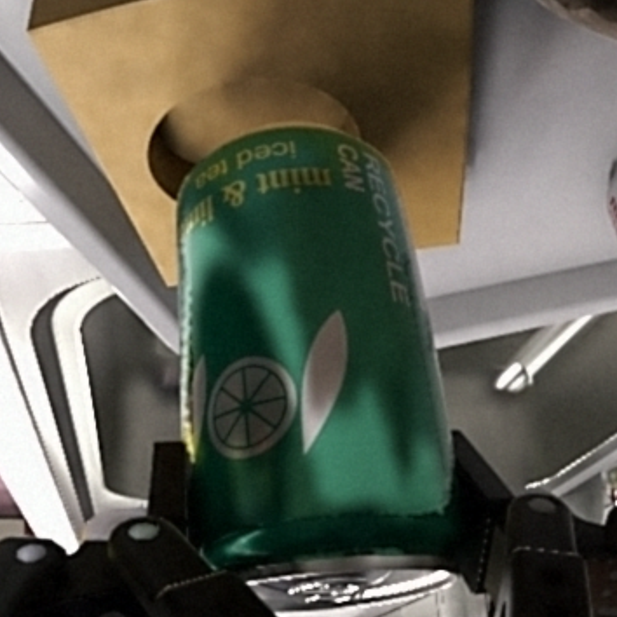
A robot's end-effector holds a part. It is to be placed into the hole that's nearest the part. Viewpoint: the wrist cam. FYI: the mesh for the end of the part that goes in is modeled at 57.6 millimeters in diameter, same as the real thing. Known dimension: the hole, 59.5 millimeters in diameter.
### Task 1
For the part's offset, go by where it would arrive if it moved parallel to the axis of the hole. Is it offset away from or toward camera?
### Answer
Toward

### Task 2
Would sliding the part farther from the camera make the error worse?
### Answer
No

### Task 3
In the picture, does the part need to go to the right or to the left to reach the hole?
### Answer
It needs to go to the left.

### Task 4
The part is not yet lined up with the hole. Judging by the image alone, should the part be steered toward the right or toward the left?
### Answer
Toward the left
